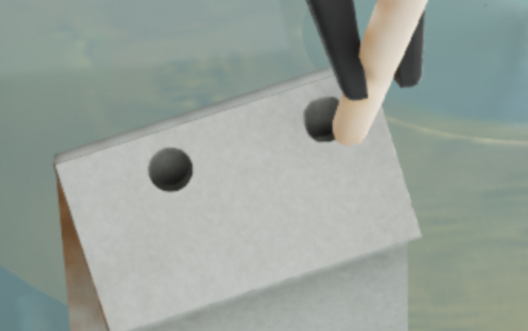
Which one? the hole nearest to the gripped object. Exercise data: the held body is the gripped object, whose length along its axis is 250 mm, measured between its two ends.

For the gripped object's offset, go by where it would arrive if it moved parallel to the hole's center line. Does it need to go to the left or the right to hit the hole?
left
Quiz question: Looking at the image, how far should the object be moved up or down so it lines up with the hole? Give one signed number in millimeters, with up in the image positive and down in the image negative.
+0.8 mm
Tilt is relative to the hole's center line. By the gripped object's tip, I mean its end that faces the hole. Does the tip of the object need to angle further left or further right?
Further left
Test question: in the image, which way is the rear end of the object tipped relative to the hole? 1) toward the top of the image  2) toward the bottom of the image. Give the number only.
1
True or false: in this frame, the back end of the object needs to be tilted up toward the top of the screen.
False
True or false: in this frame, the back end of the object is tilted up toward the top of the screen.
True
